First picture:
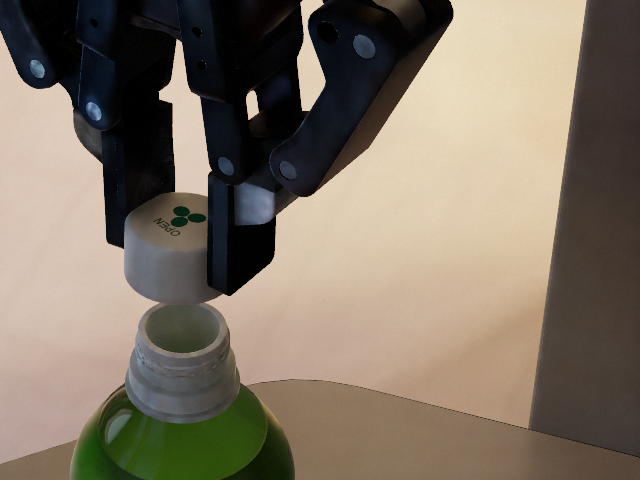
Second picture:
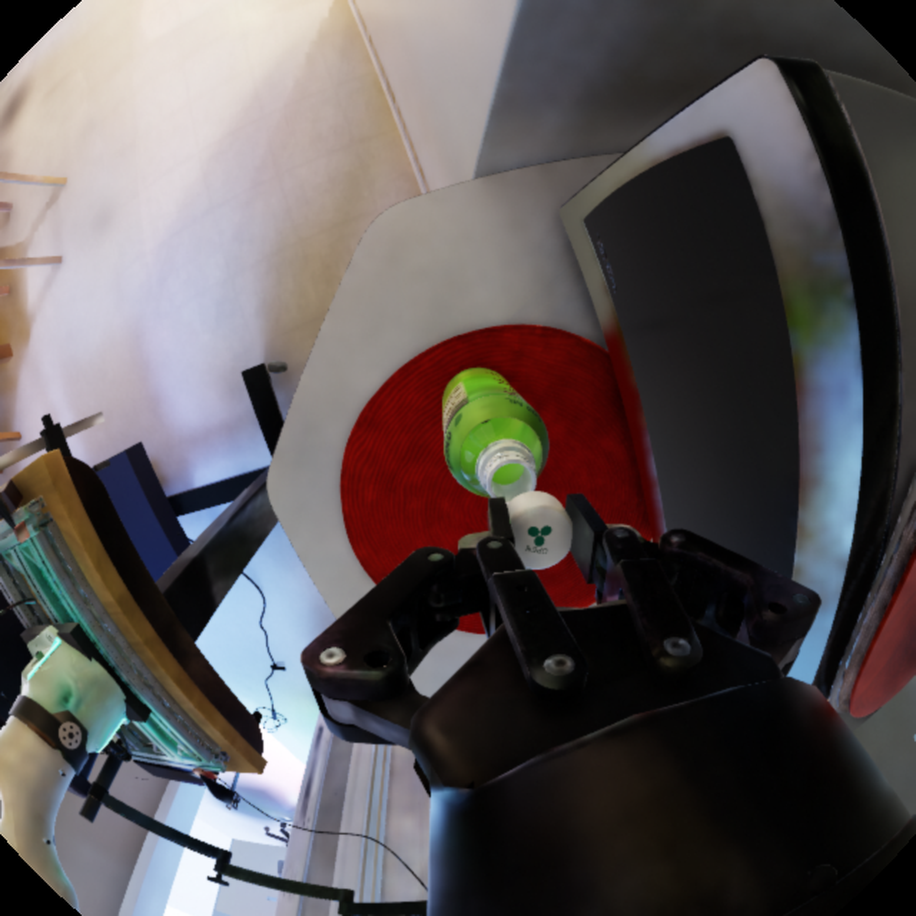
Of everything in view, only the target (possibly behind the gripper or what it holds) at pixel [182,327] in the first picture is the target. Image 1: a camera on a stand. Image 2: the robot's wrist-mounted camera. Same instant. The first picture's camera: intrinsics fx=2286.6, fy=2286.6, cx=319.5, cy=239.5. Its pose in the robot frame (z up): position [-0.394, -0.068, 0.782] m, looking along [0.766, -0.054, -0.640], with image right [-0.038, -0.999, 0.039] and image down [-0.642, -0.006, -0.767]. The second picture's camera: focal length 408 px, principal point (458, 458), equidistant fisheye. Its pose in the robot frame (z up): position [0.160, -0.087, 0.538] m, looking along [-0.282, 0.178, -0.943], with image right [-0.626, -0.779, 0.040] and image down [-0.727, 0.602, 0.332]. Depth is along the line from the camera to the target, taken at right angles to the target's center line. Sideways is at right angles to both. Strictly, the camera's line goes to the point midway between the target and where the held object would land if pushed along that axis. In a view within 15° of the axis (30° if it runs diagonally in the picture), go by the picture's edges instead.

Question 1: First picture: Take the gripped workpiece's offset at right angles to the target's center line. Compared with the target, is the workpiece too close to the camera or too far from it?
Too close
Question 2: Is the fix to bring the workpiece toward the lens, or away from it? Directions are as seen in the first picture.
Away from the lens, 9 mm.
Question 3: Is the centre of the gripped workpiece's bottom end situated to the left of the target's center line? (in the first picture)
Yes
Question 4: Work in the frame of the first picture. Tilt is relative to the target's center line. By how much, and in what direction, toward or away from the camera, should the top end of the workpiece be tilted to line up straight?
5° toward the camera
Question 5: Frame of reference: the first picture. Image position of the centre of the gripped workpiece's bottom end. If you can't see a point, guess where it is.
(180, 274)
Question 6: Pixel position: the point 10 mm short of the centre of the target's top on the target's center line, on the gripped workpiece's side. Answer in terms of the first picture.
(182, 300)
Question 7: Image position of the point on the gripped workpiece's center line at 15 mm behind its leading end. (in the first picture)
(181, 228)
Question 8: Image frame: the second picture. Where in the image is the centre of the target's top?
(512, 482)
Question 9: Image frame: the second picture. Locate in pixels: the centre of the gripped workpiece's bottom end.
(532, 522)
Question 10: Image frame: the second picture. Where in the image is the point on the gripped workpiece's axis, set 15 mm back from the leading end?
(538, 536)
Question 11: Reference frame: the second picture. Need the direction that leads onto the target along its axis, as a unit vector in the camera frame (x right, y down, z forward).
[-0.04, -0.33, 0.94]
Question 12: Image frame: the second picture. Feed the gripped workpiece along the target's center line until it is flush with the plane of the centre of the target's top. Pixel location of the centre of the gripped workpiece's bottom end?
(521, 496)
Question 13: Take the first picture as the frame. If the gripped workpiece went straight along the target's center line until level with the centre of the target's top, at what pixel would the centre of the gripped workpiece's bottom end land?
(180, 349)
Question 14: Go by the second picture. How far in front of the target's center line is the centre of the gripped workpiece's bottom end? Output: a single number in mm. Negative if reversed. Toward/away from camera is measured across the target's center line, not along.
-9
